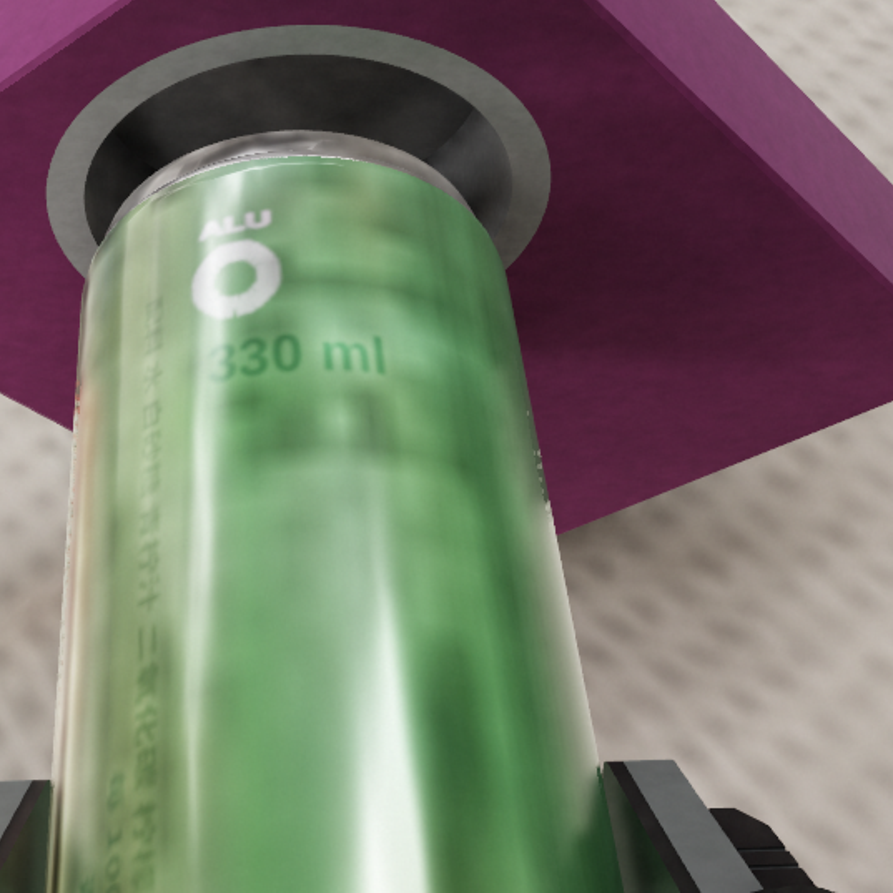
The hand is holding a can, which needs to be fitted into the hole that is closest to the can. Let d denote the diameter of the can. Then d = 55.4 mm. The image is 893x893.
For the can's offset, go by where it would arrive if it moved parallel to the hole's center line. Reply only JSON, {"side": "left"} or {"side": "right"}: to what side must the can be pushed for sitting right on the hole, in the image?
{"side": "right"}
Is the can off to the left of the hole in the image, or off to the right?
It's off to the left.
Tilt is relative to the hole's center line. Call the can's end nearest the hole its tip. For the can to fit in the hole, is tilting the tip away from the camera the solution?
No
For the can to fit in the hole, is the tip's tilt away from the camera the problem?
Yes
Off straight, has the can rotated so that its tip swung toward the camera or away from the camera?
Away from the camera
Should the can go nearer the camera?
Yes
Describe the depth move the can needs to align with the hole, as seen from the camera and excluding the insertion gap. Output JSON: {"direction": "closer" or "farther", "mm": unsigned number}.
{"direction": "closer", "mm": 4}
